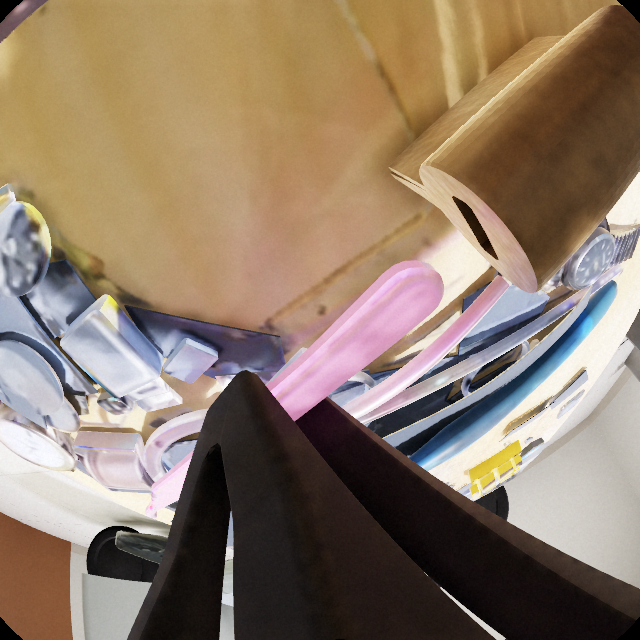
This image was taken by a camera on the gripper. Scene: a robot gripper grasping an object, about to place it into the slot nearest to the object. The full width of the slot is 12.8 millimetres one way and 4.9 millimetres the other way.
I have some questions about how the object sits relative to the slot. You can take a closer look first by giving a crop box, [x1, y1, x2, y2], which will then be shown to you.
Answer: [270, 180, 620, 530]
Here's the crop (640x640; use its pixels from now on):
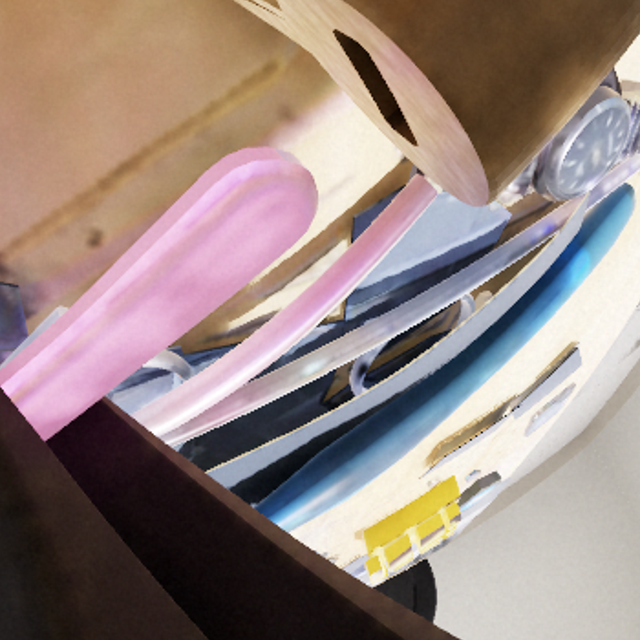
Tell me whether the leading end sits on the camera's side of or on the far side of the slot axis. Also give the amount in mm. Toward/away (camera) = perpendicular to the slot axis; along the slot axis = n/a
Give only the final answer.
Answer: Far side, 2.9 mm
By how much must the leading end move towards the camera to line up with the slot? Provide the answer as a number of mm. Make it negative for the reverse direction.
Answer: 2.9
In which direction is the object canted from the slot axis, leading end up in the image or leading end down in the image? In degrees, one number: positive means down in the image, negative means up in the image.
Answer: 1
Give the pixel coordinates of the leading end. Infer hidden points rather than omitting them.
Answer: x=306, y=166
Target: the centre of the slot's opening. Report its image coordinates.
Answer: x=379, y=91
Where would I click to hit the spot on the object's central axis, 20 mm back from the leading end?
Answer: x=132, y=320
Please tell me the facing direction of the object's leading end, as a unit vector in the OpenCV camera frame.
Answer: [0.68, -0.64, -0.36]
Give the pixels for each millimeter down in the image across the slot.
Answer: 13.4
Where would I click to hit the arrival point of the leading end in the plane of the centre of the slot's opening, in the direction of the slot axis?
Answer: x=376, y=100
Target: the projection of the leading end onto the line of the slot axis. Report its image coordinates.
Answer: x=305, y=162
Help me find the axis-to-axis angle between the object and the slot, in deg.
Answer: 1°
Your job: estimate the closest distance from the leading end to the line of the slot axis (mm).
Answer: 2.9 mm
